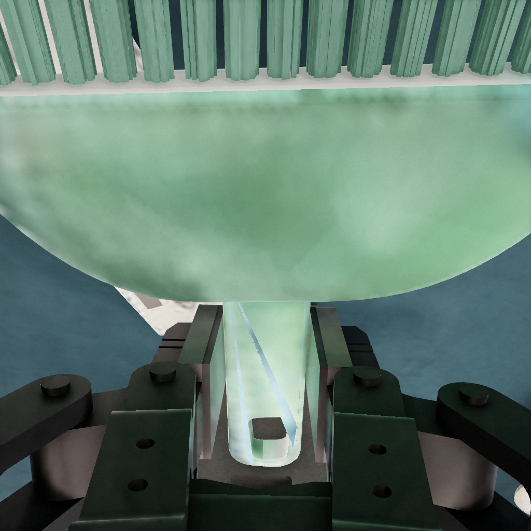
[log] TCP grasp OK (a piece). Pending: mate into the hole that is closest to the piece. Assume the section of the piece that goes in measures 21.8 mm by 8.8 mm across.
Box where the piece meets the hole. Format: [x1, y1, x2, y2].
[120, 221, 430, 531]
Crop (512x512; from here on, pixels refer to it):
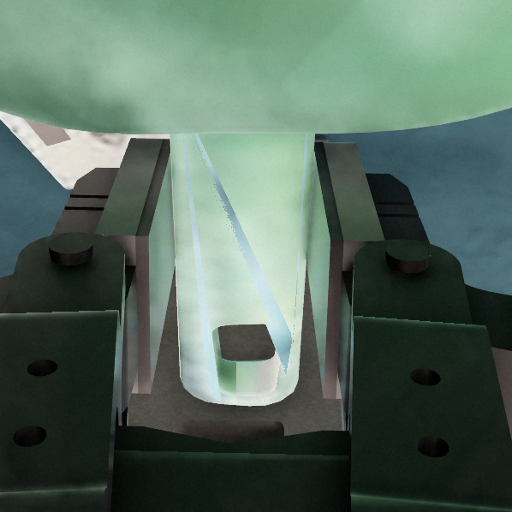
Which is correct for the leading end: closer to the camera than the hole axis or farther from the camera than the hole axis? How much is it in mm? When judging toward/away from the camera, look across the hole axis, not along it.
1.4 mm farther
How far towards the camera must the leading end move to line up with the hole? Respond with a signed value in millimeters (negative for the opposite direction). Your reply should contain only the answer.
1.4
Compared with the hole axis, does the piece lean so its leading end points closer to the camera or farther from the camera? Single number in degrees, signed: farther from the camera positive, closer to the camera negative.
-3
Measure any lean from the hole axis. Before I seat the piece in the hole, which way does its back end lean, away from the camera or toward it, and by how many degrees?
Away from the camera, by 3 degrees.
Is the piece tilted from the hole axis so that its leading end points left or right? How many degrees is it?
2° left
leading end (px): [241, 388]
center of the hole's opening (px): [228, 442]
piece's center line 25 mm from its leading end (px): [242, 310]
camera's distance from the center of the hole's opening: 21.9 cm
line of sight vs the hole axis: 25°
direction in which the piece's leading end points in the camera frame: [-0.01, 0.75, 0.66]
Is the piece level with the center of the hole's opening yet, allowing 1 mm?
no
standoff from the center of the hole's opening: 19.9 mm
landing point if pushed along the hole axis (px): [243, 435]
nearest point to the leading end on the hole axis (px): [225, 395]
